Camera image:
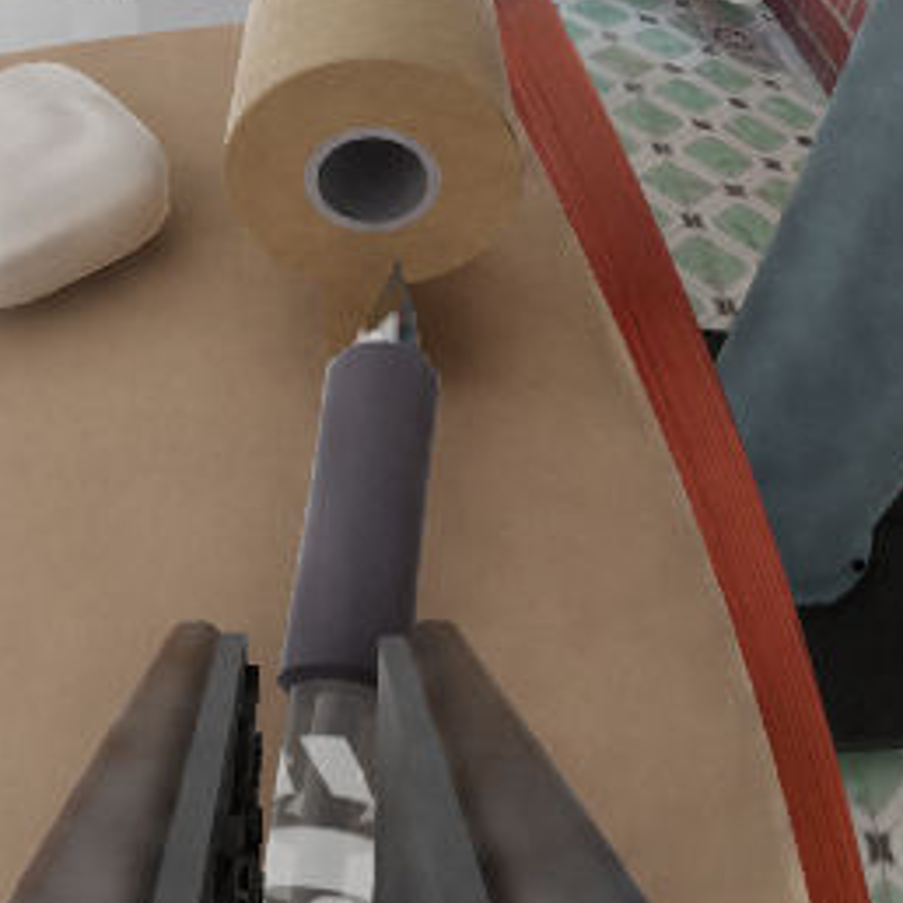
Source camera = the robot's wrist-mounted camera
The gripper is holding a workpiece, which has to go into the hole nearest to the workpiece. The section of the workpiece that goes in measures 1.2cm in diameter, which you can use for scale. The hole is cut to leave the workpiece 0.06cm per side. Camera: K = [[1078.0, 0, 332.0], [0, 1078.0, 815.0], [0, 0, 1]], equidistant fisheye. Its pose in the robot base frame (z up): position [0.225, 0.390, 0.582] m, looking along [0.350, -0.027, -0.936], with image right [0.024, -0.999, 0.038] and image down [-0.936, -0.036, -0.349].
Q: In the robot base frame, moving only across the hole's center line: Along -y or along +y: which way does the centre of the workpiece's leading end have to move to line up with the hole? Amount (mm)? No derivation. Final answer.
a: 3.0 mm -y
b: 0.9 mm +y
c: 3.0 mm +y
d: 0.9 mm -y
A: c
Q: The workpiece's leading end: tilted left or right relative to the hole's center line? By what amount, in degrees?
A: right, 6°
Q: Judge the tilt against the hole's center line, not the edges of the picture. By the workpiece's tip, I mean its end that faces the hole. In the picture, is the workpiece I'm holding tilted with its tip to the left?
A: No
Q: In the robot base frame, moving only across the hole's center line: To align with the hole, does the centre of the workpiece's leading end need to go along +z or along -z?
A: +z
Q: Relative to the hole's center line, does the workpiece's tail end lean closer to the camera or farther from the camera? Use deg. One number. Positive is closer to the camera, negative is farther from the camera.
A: -6
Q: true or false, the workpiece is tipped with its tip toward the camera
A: true
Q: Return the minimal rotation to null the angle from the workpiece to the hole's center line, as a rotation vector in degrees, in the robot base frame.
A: [0, 7, 5]
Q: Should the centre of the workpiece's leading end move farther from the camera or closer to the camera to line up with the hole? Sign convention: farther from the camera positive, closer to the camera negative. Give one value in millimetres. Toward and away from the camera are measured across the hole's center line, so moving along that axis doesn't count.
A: -1.9
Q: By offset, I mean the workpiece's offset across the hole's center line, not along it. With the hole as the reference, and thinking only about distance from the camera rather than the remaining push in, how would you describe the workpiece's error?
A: Further from the camera than the target
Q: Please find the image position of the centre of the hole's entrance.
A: (372, 181)
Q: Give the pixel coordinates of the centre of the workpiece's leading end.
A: (398, 263)
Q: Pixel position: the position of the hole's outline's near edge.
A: (371, 137)
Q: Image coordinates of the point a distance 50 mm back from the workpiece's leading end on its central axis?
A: (346, 666)
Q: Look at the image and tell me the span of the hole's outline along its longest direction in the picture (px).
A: 112 px
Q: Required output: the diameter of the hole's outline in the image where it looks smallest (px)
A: 85 px
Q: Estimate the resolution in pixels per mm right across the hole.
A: 8.4
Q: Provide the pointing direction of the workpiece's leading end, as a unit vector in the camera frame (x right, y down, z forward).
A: [0.12, -0.96, 0.24]
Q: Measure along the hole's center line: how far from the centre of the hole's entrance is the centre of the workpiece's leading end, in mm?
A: 13.9 mm
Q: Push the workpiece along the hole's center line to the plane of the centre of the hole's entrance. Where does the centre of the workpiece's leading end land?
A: (396, 193)
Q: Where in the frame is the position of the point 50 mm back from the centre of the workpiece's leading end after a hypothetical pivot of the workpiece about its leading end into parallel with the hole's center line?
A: (404, 642)
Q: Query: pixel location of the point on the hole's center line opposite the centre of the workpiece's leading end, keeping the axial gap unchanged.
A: (372, 251)
